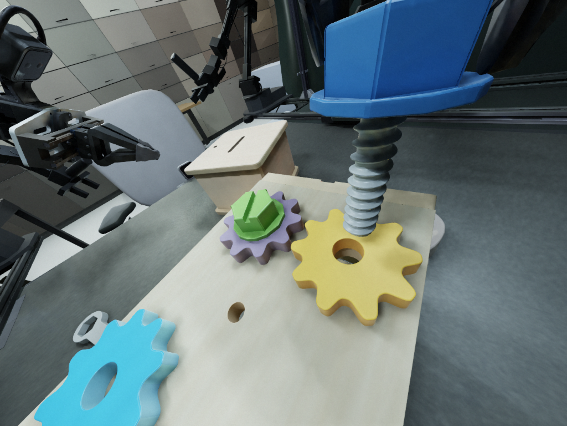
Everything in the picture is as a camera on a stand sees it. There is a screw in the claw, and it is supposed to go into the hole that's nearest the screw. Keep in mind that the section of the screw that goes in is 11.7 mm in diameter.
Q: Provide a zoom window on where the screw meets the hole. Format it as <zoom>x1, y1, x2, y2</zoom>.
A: <zoom>320, 80, 510, 270</zoom>
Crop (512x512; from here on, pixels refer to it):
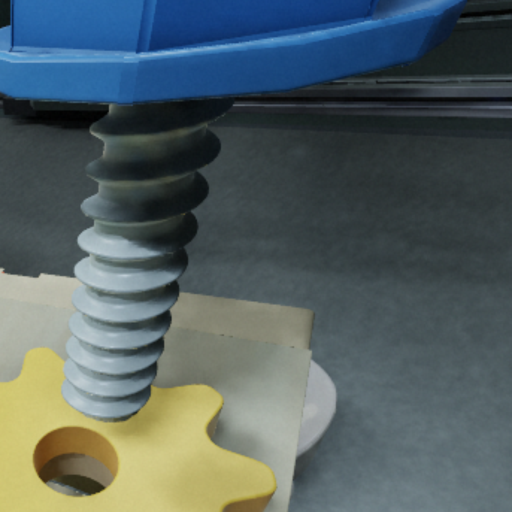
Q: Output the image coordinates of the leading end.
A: (100, 398)
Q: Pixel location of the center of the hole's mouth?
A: (74, 459)
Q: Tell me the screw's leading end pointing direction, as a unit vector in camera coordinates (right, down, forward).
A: [0.14, 0.76, 0.64]
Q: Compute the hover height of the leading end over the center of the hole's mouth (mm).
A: 13.0
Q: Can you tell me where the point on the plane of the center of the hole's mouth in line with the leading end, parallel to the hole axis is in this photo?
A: (98, 446)
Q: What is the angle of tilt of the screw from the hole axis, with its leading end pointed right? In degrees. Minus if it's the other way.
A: -6
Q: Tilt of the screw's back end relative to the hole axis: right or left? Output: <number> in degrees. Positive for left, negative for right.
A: -6
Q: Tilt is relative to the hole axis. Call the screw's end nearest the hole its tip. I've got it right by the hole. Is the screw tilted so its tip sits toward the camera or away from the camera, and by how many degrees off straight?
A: Tip toward the camera, 7°
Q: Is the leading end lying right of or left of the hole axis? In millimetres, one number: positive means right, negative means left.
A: 3.8
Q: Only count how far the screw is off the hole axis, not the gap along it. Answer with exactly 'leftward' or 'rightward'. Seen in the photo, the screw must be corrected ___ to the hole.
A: leftward
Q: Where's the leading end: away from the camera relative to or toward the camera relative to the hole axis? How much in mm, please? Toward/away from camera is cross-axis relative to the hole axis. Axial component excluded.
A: 2.7 mm away
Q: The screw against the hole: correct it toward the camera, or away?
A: toward the camera
